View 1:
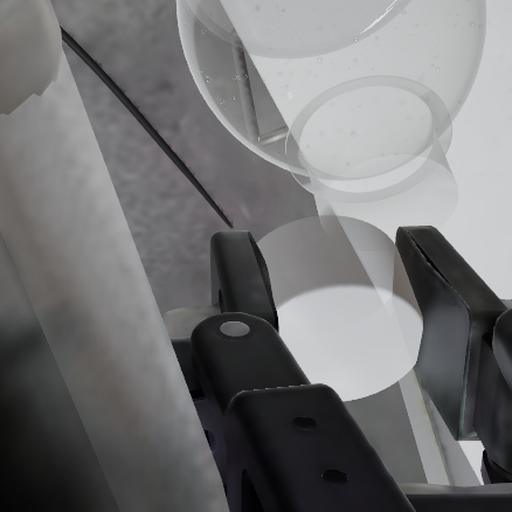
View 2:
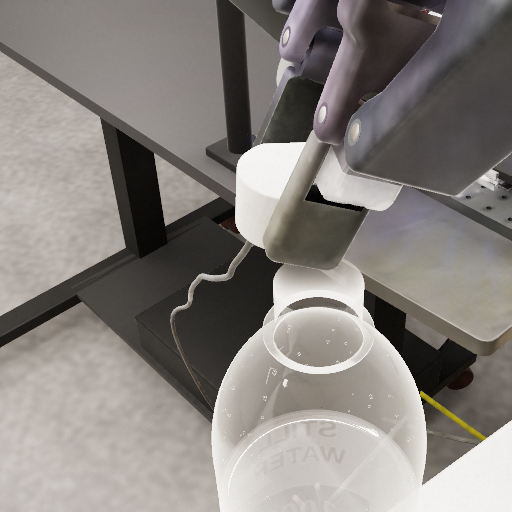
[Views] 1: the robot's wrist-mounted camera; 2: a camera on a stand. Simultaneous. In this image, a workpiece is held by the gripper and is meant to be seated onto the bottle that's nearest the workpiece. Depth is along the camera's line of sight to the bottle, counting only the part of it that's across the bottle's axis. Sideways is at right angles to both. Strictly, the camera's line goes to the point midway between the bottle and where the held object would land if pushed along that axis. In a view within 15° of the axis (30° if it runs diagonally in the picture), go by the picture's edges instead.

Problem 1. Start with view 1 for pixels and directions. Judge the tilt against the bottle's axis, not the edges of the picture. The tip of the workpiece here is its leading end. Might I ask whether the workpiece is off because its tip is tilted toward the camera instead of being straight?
No

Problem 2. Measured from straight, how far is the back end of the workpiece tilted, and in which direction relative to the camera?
5°, toward the camera

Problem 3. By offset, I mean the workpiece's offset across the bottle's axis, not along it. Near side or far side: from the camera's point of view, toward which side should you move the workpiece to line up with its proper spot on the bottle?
Near side

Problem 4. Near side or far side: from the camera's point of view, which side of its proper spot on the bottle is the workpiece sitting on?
Far side

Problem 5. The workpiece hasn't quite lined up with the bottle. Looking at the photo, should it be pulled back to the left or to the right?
It should be pulled back to the right.

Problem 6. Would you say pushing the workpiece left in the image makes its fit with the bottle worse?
Yes
